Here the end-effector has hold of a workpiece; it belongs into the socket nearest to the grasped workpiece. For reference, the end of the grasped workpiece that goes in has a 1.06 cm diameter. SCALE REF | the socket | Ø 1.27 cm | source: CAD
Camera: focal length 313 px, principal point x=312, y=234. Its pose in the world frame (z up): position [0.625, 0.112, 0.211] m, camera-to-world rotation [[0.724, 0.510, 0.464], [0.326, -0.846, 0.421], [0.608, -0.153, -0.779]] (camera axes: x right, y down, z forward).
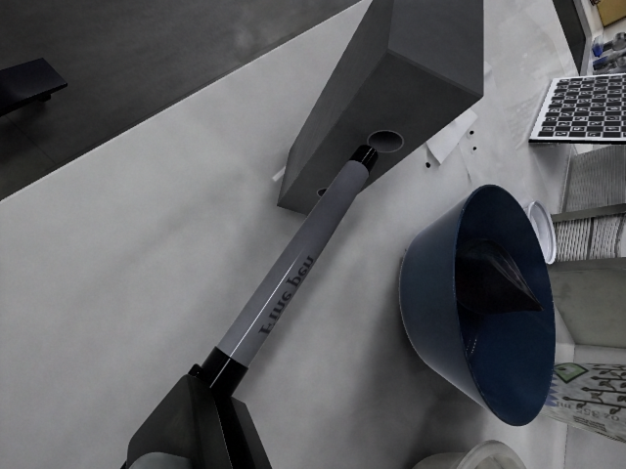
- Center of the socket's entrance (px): x=385, y=141
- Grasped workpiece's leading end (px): x=368, y=152
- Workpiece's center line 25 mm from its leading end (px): x=336, y=200
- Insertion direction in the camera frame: [0.17, -0.93, 0.32]
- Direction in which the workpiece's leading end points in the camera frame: [0.52, -0.78, 0.35]
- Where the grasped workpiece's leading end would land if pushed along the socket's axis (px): x=370, y=143
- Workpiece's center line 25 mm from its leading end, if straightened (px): x=360, y=211
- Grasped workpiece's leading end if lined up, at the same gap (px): x=384, y=151
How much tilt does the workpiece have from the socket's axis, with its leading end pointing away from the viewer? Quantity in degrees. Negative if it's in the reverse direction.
7
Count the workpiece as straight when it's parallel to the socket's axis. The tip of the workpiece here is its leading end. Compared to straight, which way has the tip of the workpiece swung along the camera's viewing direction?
Away from the camera
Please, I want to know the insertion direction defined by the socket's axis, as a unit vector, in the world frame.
[-0.20, 0.98, 0.00]
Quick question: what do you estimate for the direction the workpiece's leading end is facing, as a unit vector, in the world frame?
[0.14, 0.98, 0.16]
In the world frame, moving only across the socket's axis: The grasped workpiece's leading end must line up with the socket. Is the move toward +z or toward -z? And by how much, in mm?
5.1 mm +z
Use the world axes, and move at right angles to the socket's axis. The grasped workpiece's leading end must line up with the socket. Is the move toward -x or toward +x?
+x
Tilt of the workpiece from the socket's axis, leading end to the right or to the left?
Right
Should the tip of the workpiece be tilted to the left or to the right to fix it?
The tip should be tilted to the left.
